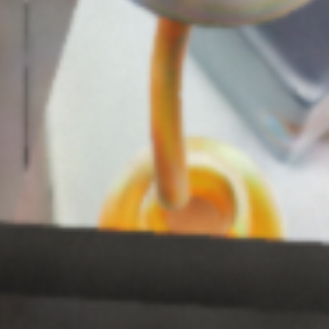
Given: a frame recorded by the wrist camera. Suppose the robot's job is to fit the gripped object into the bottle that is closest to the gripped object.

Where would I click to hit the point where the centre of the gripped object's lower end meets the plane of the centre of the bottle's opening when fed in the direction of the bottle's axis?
(170, 206)
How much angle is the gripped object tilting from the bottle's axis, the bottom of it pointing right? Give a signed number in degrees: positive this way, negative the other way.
+1
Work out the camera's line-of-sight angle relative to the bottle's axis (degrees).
17
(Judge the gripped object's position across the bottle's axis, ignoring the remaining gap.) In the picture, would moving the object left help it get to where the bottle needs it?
No
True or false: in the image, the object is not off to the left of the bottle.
False
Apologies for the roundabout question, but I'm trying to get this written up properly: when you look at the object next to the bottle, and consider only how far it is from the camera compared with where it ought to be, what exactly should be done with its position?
Move it farther from the camera
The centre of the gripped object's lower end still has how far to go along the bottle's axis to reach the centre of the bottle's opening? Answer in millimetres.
6.7 mm
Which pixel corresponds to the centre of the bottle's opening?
(198, 203)
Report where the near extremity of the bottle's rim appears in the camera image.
(191, 243)
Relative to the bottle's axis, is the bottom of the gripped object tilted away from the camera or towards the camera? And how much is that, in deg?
7 degrees towards
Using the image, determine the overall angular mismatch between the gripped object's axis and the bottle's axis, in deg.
7
